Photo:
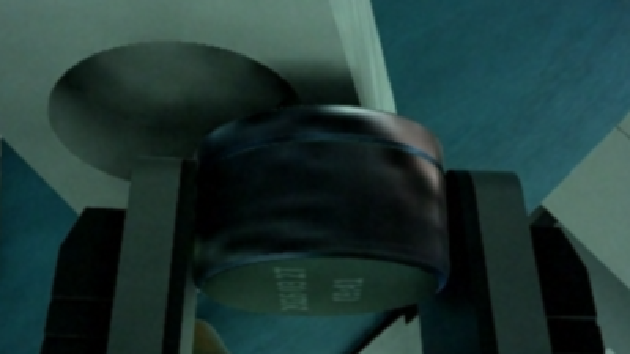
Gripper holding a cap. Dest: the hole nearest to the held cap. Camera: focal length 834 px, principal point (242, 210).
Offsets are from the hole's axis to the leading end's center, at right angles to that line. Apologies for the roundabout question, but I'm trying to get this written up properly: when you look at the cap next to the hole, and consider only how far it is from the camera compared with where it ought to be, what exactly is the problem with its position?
It's too far from the camera
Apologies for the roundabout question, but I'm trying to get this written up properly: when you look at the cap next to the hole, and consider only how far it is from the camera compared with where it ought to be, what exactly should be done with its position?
Move it closer to the camera
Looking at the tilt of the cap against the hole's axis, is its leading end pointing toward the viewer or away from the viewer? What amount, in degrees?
Toward, 9°
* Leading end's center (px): (316, 159)
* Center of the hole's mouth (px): (177, 125)
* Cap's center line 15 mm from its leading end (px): (319, 285)
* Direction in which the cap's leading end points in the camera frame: [0.01, -0.94, 0.34]
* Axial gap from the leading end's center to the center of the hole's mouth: 4 mm
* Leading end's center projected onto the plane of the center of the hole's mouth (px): (315, 132)
